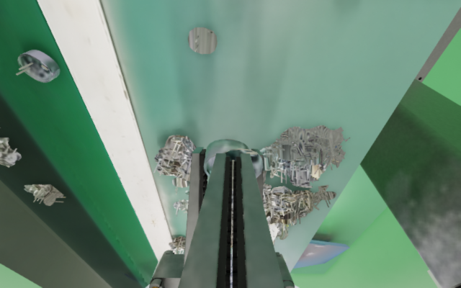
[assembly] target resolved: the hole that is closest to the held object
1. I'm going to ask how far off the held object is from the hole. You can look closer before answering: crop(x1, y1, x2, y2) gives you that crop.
crop(190, 100, 320, 230)
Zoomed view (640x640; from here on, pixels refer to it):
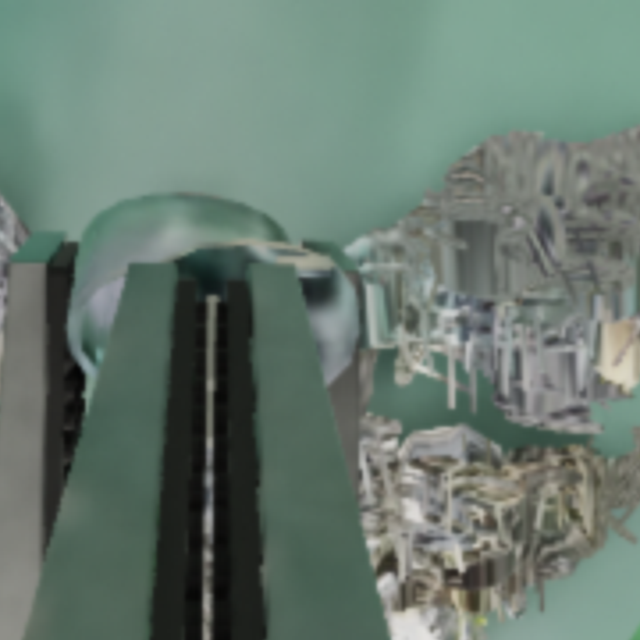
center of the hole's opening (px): (183, 336)
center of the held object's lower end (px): (246, 321)
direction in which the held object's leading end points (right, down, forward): [0.02, -0.45, 0.89]
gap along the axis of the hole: 5.0 mm
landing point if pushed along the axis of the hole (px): (244, 288)

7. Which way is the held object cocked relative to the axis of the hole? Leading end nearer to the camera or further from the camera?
further

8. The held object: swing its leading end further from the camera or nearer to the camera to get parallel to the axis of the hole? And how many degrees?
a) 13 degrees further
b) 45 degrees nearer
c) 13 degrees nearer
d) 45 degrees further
c

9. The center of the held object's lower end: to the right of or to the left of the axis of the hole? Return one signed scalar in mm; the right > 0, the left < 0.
7.0

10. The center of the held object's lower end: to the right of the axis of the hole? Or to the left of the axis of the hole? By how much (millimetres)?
7.0 mm right

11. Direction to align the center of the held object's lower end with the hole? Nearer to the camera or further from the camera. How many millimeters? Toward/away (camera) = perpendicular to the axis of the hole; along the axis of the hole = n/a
7.5 mm further

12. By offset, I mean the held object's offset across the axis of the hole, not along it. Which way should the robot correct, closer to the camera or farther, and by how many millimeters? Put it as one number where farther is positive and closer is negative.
+7.5 mm
